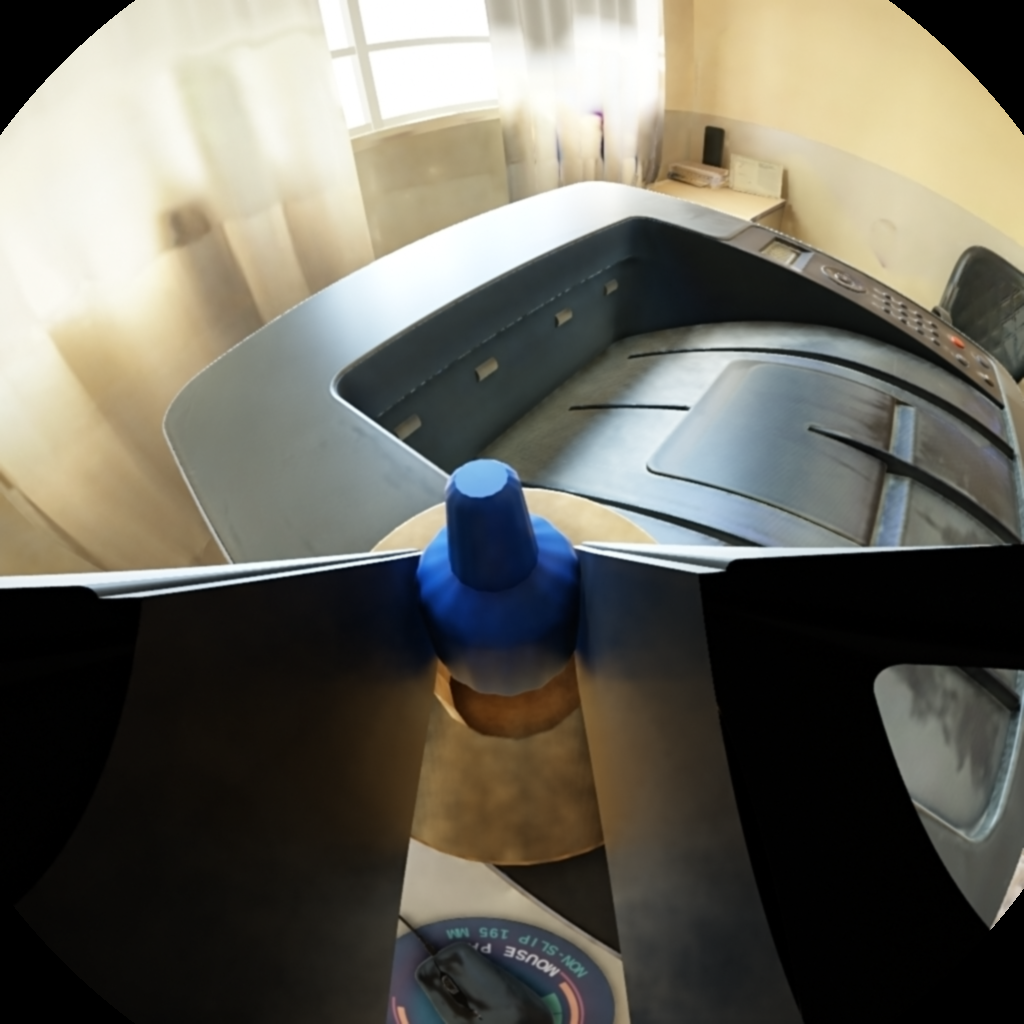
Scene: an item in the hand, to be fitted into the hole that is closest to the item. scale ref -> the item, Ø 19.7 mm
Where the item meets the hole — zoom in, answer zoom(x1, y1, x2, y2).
zoom(270, 380, 710, 820)
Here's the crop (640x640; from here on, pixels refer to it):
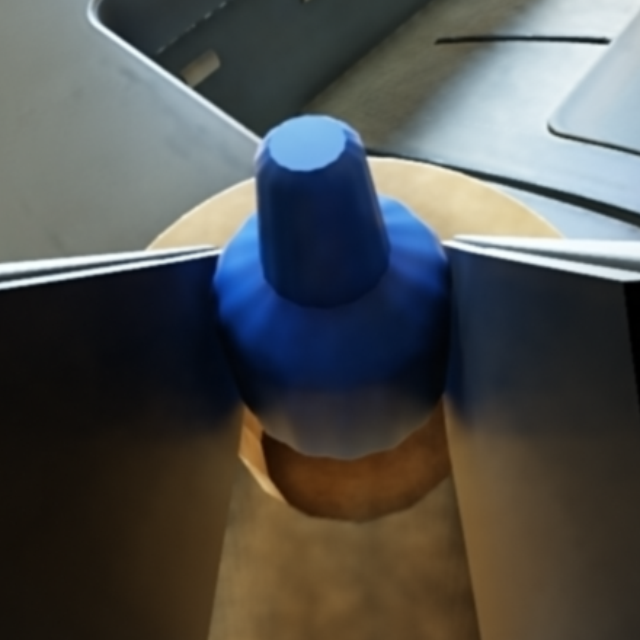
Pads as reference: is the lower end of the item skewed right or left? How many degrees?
right, 0.5°
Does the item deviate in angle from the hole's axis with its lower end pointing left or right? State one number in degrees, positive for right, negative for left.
-1.9
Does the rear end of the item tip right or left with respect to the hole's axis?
right
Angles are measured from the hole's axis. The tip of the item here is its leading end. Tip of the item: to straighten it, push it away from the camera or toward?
Away
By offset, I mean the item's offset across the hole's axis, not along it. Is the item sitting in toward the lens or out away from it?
out
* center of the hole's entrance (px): (349, 399)
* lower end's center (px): (342, 356)
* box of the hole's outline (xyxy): [230, 290, 472, 520]
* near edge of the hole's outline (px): (381, 518)
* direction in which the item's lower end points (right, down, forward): [0.06, 0.65, 0.76]
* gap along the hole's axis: 6.5 mm
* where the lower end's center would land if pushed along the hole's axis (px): (347, 377)
